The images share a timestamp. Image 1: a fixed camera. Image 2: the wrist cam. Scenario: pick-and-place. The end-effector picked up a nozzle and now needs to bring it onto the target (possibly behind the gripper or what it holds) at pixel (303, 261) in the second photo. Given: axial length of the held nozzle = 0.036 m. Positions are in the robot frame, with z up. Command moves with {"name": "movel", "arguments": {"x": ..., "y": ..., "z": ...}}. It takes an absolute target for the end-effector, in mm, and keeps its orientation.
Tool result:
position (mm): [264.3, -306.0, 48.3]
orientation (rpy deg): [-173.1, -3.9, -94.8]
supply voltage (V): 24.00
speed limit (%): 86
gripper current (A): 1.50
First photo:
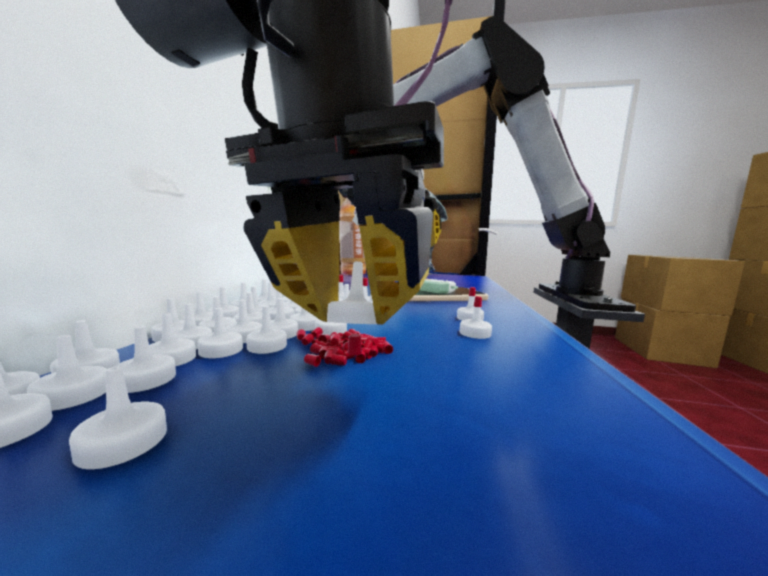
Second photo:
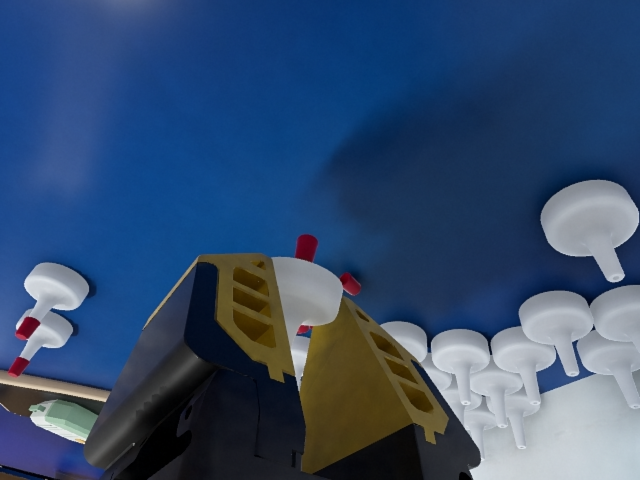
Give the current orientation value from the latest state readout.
[-173.1, -3.9, -94.8]

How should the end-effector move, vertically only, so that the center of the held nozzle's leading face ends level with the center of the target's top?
{"name": "movel", "arguments": {"x": 264.3, "y": -306.0, "z": 41.2}}

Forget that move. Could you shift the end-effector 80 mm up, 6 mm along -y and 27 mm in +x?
{"name": "movel", "arguments": {"x": 291.3, "y": -312.0, "z": 128.3}}
